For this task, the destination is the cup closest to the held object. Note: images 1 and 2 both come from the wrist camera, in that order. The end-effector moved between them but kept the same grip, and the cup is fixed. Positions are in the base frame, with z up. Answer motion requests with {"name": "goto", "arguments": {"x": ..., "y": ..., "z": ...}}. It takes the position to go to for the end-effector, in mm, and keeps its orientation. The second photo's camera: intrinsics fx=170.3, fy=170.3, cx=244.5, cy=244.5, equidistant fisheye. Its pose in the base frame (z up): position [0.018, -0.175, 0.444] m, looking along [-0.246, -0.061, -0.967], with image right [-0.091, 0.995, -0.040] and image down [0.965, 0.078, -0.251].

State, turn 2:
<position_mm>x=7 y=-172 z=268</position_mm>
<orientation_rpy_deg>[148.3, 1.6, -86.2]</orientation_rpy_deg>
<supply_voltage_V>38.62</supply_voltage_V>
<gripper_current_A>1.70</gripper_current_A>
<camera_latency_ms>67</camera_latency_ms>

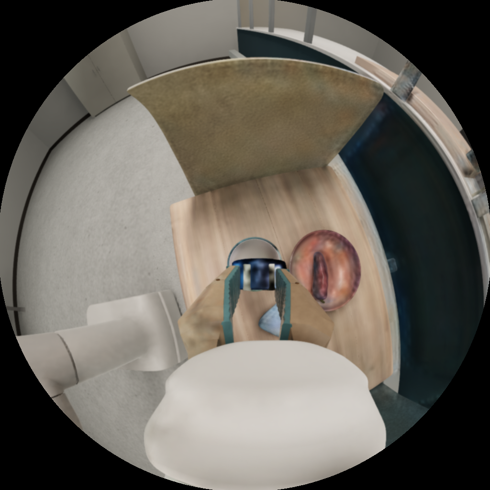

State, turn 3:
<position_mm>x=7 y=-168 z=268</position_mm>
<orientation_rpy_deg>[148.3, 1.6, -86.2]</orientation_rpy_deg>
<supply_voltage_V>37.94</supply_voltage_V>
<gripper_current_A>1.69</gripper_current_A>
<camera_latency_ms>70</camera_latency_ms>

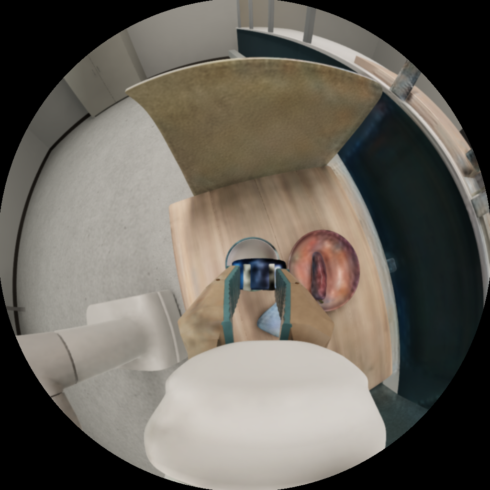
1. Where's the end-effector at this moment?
x=7 y=-168 z=268

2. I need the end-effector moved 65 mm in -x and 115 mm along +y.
{"name": "goto", "arguments": {"x": -58, "y": -53, "z": 268}}

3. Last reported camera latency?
70 ms

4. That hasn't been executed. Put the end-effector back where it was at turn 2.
{"name": "goto", "arguments": {"x": 7, "y": -172, "z": 268}}
